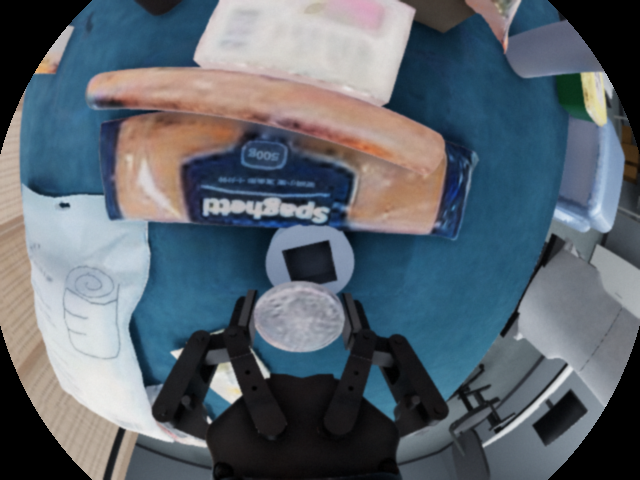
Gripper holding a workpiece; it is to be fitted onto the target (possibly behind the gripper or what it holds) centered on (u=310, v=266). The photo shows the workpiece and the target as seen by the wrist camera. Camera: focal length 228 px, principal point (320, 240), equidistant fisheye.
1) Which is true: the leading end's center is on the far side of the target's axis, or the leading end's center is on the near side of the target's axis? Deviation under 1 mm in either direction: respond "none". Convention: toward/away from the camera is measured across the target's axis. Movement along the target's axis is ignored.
far side
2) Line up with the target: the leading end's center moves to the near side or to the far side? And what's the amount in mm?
32.6 mm to the near side
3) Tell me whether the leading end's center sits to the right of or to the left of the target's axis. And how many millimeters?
10.1 mm left
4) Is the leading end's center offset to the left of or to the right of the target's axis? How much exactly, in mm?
10.1 mm left
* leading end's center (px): (298, 317)
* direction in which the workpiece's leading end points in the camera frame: [-0.08, -0.39, 0.92]
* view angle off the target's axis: 28.6 deg
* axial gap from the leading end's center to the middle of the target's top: 12.9 mm
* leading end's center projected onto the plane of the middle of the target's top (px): (298, 306)
